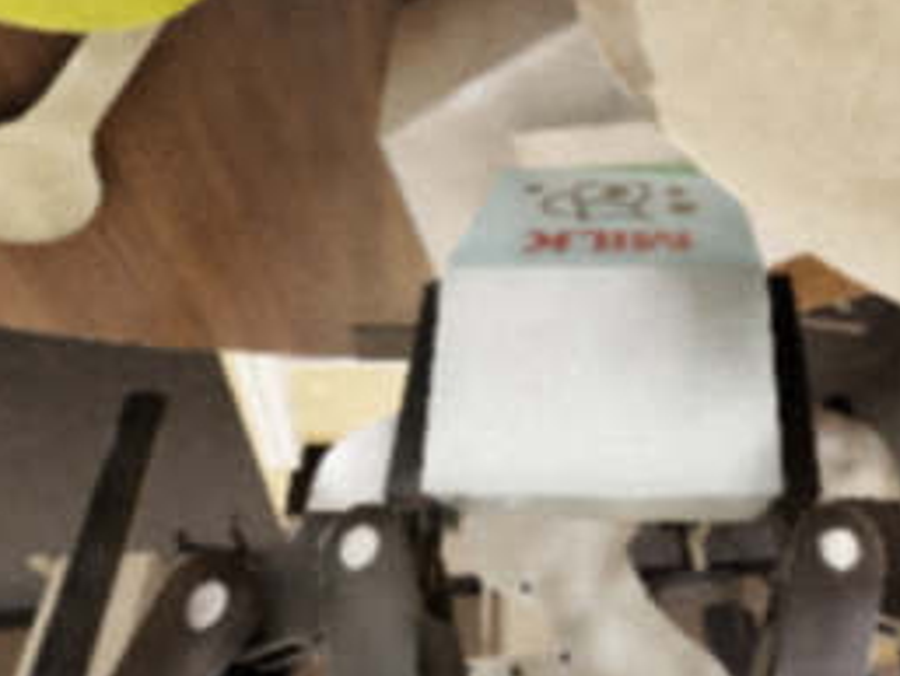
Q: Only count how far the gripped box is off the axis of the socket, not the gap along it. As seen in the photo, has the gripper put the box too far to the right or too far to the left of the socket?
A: It has put it too far to the left.
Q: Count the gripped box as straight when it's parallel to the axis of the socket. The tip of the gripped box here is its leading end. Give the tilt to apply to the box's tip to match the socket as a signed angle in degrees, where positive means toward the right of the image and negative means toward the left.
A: -4.8°
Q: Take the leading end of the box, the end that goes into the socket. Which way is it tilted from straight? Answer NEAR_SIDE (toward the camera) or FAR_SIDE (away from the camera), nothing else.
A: FAR_SIDE
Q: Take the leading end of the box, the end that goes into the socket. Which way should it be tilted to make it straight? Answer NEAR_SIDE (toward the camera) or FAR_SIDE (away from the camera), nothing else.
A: NEAR_SIDE
